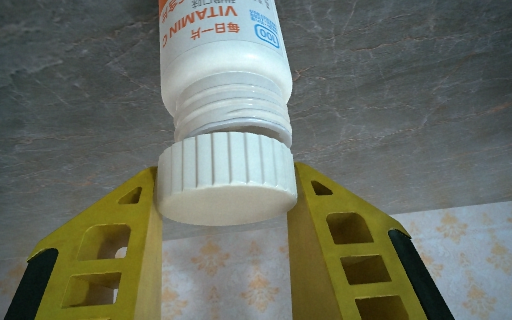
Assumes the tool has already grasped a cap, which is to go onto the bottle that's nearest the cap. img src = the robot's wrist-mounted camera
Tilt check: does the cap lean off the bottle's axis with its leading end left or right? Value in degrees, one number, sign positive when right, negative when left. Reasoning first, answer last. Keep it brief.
Leading end at (226,164)
10 mm back along its center line: (228,194)
If it were straight, that would be at (230,193)
The difference has a component of 2.0 px left
At about 3.3 px/mm, that's 2.0 / 3.3 = 0.6 mm
Its rear end leans asin(0.6 / 10) = 3° that way, so its leading end points right
Answer: 3
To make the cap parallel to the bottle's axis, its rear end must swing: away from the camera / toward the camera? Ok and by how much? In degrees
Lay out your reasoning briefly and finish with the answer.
If it were straight, the cap would be seen about 66° from end-on
It's seen about 66° from end-on
Its rear end leans 66 - 66 = 0°
Answer: 0°
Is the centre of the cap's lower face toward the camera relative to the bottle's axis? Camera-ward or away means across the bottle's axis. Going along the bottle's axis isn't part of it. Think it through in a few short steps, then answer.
Leading end at (226,164), bottle at (235,151)
Gap along the axis ≈ 2.5 mm
Pushed straight on, it lands at (225,156)
Its miss has a component of 4.0 px away from the camera
Scale that way ≈ 1.38 px/mm
Offset = 4.0 / 1.38 = 2.9 mm
Answer: No
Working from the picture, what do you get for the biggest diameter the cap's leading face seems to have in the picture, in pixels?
134 px
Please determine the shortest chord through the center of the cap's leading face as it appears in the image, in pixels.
55 px
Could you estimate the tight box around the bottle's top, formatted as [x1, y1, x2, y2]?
[177, 121, 292, 174]
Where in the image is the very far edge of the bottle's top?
(237,173)
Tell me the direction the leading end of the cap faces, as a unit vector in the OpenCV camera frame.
[-0.08, -0.91, 0.41]
